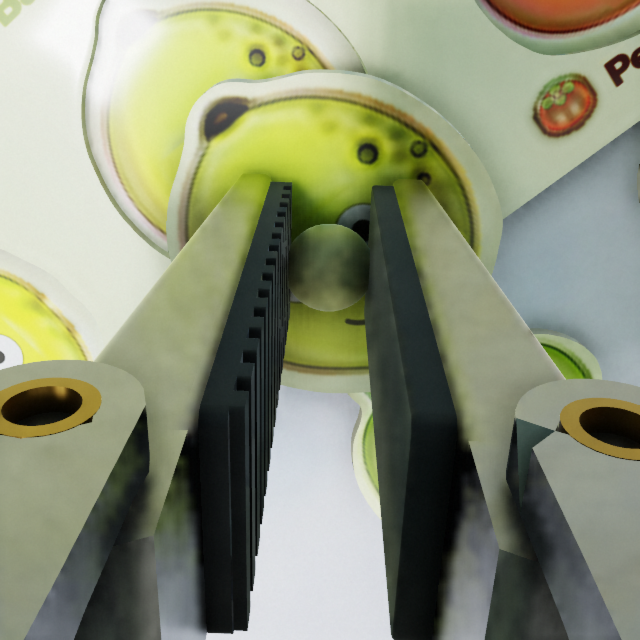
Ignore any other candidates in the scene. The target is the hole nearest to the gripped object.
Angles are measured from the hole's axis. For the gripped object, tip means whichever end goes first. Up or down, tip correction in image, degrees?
Down 5.2°
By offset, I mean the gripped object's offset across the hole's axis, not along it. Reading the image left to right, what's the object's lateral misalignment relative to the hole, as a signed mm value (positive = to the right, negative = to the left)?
+15.3 mm
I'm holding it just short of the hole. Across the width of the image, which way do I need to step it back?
To the left.
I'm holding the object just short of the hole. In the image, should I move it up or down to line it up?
up
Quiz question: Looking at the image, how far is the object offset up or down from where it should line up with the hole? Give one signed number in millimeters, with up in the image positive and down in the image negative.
-14.2 mm
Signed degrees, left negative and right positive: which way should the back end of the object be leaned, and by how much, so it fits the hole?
+6.2°
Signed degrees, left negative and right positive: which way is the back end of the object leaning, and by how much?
-6.2°
